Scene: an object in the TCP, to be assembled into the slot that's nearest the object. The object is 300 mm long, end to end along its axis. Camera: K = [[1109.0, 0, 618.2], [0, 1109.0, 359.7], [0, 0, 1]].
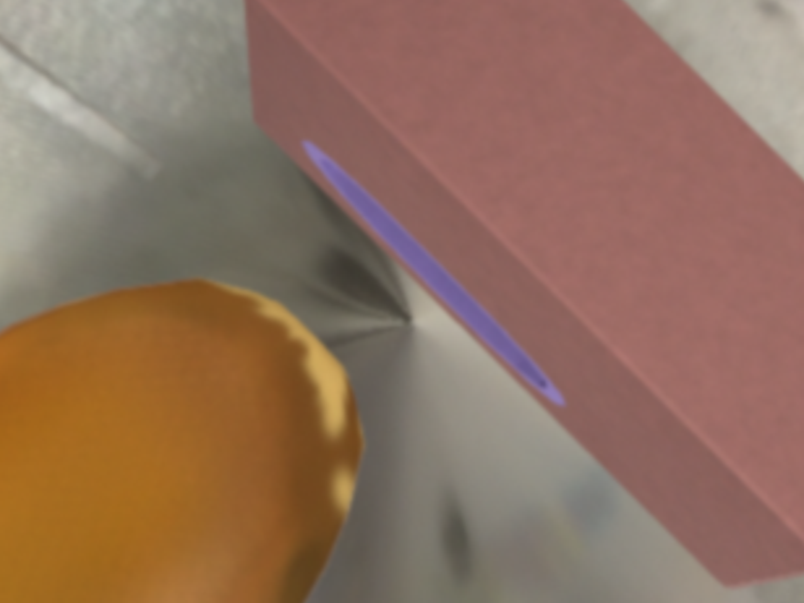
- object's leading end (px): (311, 336)
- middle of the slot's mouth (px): (434, 275)
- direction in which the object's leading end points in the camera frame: [0.66, -0.66, 0.37]
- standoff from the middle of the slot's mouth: 19 mm
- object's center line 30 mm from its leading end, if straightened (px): (100, 518)
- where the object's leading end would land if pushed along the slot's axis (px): (428, 235)
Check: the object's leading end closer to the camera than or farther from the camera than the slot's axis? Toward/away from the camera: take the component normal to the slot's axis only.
closer
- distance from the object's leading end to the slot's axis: 10 mm
